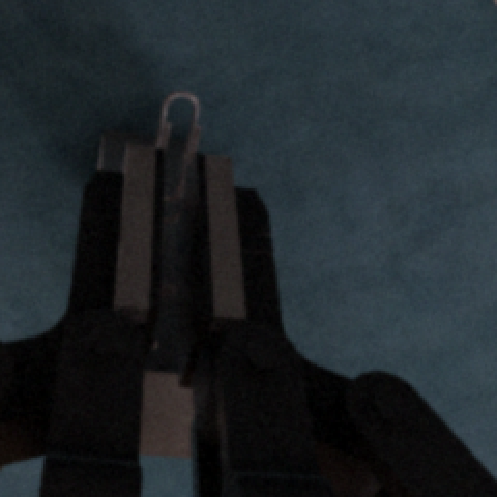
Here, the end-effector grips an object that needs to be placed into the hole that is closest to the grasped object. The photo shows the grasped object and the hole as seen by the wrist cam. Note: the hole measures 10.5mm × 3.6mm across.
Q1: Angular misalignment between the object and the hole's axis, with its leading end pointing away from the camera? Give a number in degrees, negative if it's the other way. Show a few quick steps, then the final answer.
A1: If it were straight, the object would be seen about 52° from end-on
It's seen about 59° from end-on
Its rear end leans 59 - 52 = 7° further from the camera, so its leading end points nearer to the camera
Answer: -7
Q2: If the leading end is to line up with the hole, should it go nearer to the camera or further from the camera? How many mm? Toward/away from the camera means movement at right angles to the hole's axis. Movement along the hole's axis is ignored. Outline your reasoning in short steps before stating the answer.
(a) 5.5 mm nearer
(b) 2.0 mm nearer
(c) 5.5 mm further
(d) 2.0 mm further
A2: Leading end at (163, 223), hole at (148, 287)
Gap along the axis ≈ 19.5 mm
Pushed straight in, it lands at (147, 294)
Its miss has a component of 6.7 px nearer to the camera
Scale that way ≈ 3.29 px/mm
Offset = 6.7 / 3.29 = 2.0 mm
Answer: d
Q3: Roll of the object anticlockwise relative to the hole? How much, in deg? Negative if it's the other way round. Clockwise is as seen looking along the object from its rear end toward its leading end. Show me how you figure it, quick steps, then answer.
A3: Across its leading end, its midline runs from (147, 221) to (179, 224)
Matched to the hole, that would run from (147, 221) to (179, 225)
So it's rolled about 1° anticlockwise
Answer: 1
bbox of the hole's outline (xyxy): [124, 279, 173, 295]
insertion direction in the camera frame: [-0.17, 0.82, 0.54]
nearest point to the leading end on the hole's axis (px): (164, 217)
